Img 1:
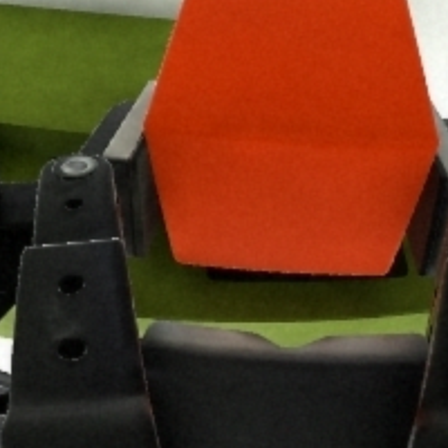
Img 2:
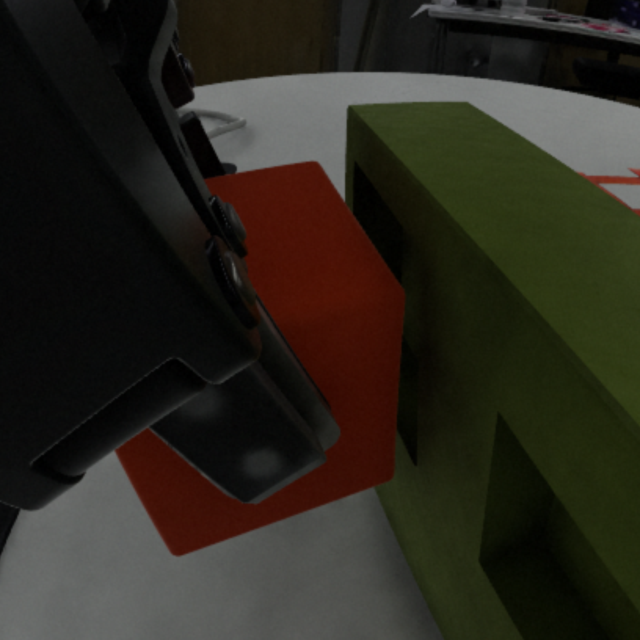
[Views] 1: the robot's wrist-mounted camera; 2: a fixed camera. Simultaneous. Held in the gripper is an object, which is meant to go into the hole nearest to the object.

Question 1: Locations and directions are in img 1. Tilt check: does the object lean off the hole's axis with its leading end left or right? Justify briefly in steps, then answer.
Leading end at (285, 189)
30 mm back along its center line: (291, 109)
If it were straight, that would be at (305, 110)
The difference has a component of 13.8 px left
At about 4.6 px/mm, that's 13.8 / 4.6 = 3.0 mm
Its rear end leans asin(3.0 / 30) = 6° that way, so its leading end points right
Answer: Right

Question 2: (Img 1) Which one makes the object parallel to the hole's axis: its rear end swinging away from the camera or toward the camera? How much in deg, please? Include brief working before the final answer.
Leading end at (285, 189)
30 mm back along its center line: (291, 109)
If it were straight, that would be at (305, 110)
The difference has a component of 2.9 px toward the camera
At about 3.25 px/mm, that's 2.9 / 3.25 = 0.9 mm
Its rear end leans asin(0.9 / 30) = 2° that way, so its leading end points away from the camera
Answer: Away, 2 degrees

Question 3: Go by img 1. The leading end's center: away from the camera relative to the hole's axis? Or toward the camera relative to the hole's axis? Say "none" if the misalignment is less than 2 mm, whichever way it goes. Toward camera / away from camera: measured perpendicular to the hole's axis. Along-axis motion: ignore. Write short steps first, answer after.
Img 1: leading end at (285, 189), hole at (301, 198)
Img 2: leading end at (352, 318), hole at (380, 307)
Let g be the gap along the axis, d the offset away from img 1's camera, and s the offset to the right in img 1
s ≈ -4.8 mm
In img 1 it looks 1.0 mm out along the axis: 0.59 g + 0.81 d + 0.02 s = 1.0
In img 2 it looks 5.9 mm out along the axis: 0.97 g + 0.18 d + 0.14 s = 5.9
Solving: g = 7.5 mm, d = -4.1 mm
Answer: Toward

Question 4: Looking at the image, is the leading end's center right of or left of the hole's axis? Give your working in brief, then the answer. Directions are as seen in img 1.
Leading end at (285, 189), hole at (301, 198)
Gap along the axis ≈ 7.5 mm
Pushed straight in, it lands at (281, 205)
Its miss has a component of 17.8 px left
Scale that way ≈ 3.74 px/mm
Offset = 17.8 / 3.74 = 4.8 mm
Answer: Left

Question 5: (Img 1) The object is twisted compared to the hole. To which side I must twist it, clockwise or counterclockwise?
Counterclockwise

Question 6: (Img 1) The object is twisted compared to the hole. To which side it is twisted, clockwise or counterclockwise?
Clockwise
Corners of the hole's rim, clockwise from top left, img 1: (208, 124), (373, 130), (410, 276), (206, 280)
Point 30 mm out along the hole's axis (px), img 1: (323, 125)
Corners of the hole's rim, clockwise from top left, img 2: (354, 158), (423, 255), (416, 470), (355, 338)
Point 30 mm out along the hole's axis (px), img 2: (244, 333)
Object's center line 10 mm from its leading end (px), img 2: (306, 330)
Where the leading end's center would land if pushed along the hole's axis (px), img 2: (387, 312)

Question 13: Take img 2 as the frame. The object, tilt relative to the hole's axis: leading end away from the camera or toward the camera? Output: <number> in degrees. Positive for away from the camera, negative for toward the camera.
5
